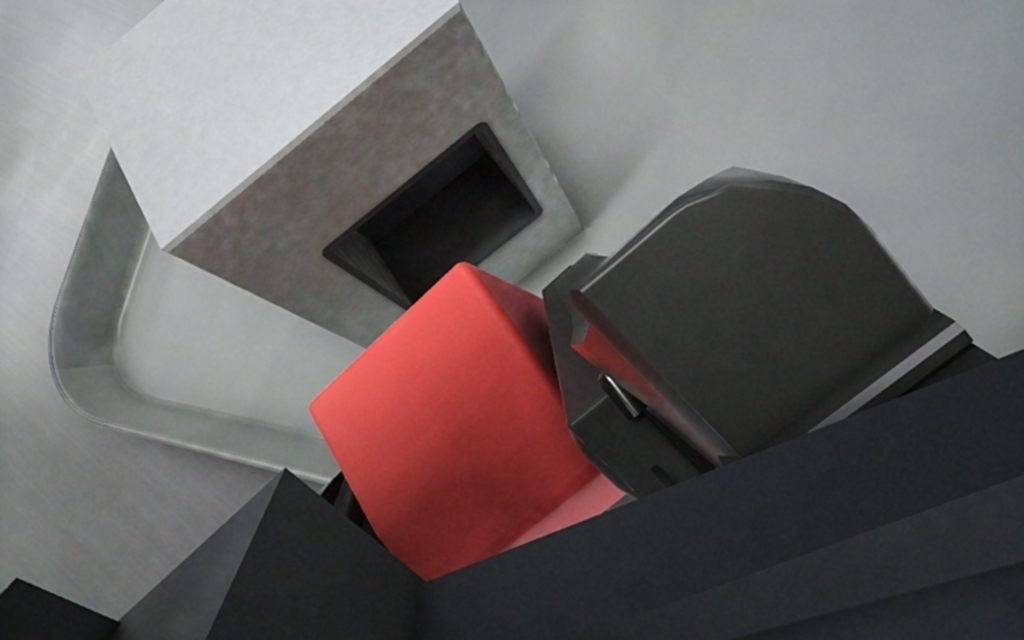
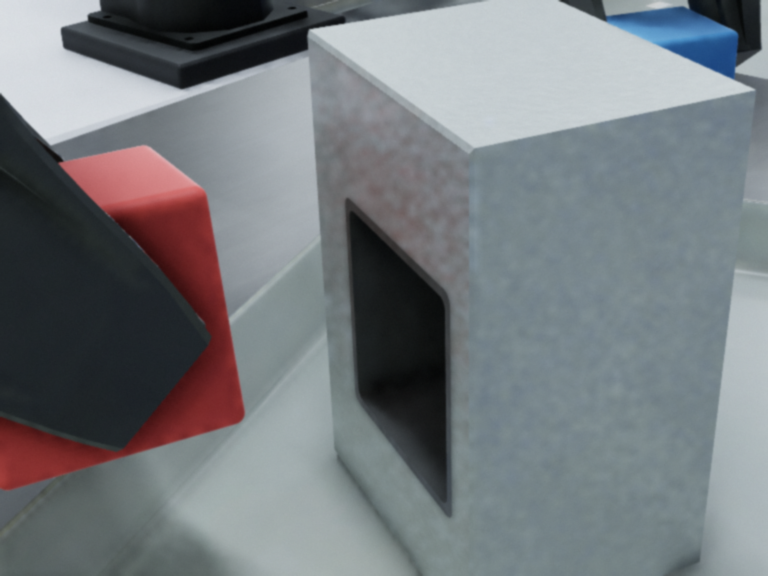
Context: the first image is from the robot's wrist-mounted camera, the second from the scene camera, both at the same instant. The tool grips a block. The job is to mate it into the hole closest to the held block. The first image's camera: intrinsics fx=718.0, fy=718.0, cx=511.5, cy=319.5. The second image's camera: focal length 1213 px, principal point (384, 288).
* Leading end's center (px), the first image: (440, 347)
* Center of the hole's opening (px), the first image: (444, 230)
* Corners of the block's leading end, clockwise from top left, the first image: (300, 405), (460, 255), (553, 300), (425, 414)
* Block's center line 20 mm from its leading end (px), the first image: (500, 439)
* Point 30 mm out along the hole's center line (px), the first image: (520, 335)
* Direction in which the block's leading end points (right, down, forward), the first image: [-0.54, -0.74, 0.39]
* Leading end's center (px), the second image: (197, 276)
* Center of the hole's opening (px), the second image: (396, 353)
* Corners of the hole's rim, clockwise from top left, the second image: (348, 207), (444, 300), (447, 507), (358, 395)
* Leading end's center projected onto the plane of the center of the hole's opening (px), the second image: (365, 238)
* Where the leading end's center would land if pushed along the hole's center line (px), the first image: (365, 234)

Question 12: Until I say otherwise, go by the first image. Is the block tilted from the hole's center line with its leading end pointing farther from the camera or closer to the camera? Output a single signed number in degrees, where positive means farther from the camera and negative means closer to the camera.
-1

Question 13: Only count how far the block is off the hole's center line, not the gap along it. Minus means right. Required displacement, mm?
-13.6 mm

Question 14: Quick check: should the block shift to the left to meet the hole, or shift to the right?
It should shift to the right.

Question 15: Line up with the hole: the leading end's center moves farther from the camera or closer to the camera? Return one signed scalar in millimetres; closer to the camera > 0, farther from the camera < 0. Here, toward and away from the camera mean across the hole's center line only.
-14.6

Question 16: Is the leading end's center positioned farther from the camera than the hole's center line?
No

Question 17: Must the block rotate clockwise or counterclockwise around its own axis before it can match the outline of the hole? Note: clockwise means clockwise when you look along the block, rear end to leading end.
Clockwise

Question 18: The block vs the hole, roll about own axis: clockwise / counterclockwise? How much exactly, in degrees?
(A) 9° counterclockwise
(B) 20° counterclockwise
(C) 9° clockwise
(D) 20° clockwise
A

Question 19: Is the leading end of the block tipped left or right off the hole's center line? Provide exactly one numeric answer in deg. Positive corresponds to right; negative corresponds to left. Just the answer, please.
0

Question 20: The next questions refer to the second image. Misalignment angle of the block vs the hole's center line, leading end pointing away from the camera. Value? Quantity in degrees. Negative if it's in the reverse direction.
0
